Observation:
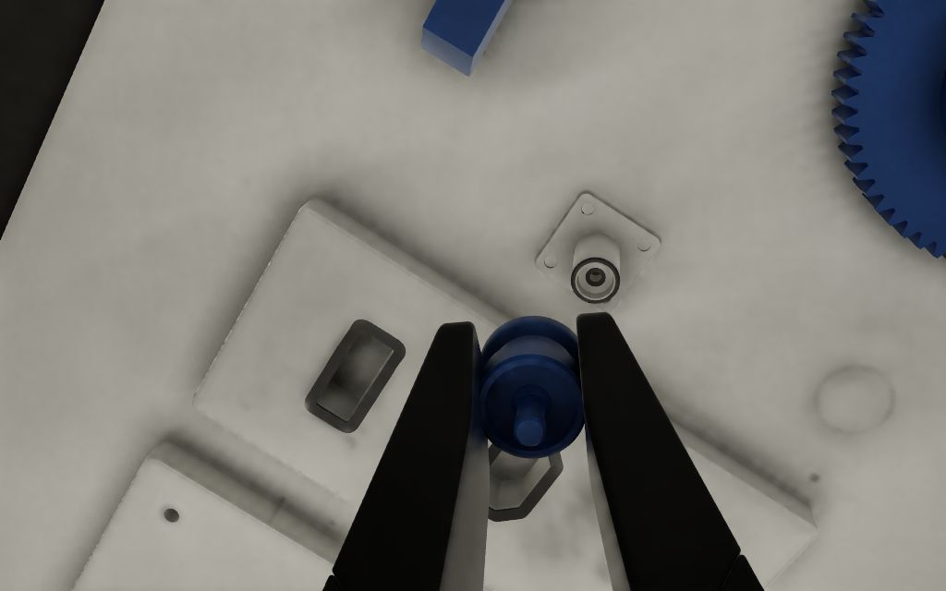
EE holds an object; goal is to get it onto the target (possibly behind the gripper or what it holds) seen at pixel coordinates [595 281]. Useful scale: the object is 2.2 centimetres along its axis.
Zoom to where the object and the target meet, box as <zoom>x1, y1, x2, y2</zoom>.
<zoom>340, 160, 680, 500</zoom>
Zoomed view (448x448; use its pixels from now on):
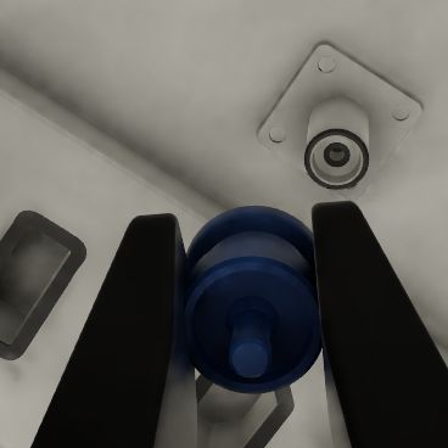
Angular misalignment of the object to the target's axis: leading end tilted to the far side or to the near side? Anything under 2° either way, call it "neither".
far side
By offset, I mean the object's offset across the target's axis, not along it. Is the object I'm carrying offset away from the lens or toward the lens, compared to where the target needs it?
It's offset toward the lens.
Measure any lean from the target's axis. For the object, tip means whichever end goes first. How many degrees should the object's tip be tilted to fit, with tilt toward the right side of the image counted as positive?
3°
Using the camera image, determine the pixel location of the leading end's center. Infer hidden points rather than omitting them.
[255, 271]
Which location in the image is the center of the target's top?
[336, 160]
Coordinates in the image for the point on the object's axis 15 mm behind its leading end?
[252, 327]
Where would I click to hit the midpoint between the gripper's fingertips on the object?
[240, 237]
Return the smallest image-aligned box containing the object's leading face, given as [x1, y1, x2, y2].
[184, 204, 326, 337]
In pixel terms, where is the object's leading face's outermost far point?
[247, 338]
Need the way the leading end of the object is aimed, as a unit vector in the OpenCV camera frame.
[0.07, -0.26, 0.96]
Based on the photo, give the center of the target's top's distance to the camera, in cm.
16.8 cm
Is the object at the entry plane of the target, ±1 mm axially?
no
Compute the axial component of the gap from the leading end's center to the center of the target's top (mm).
40.5
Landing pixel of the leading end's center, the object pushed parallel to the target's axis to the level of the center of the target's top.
[279, 143]
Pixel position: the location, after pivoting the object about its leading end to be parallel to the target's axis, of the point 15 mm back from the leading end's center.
[242, 340]
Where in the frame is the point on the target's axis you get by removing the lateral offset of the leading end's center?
[328, 294]
